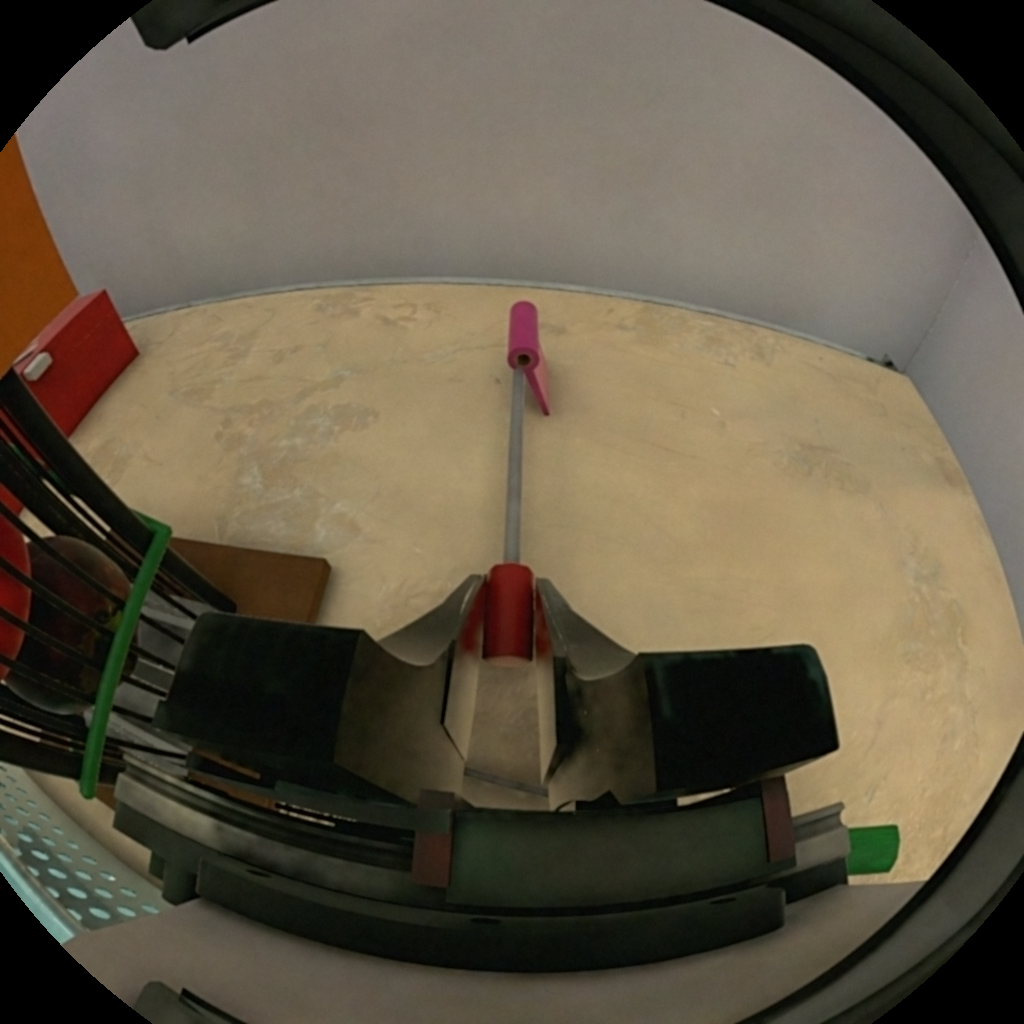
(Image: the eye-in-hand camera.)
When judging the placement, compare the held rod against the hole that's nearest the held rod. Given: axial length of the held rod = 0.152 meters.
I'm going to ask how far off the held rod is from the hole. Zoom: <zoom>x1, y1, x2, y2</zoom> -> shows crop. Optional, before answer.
<zoom>470, 320, 570, 420</zoom>
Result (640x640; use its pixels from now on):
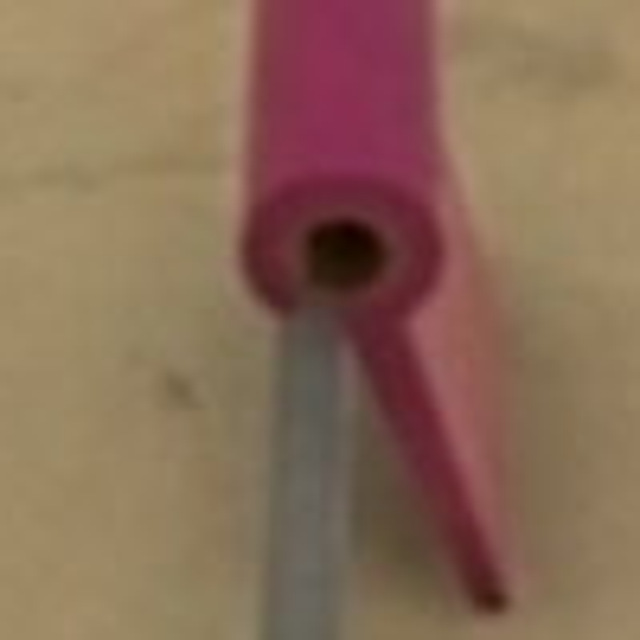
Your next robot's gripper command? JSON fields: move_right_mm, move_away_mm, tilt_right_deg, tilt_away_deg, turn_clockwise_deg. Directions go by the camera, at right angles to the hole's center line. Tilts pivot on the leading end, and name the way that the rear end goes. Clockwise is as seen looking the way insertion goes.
{"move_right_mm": 2.3, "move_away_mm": -4.0, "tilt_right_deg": 1, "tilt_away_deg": 0, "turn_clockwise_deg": 0}
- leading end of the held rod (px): x=313, y=303
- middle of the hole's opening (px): x=342, y=256
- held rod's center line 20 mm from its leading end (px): x=307, y=456
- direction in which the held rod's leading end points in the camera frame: [0.03, -0.83, 0.55]
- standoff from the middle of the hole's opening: 1 mm
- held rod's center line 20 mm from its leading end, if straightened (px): x=309, y=454
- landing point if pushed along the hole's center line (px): x=313, y=293
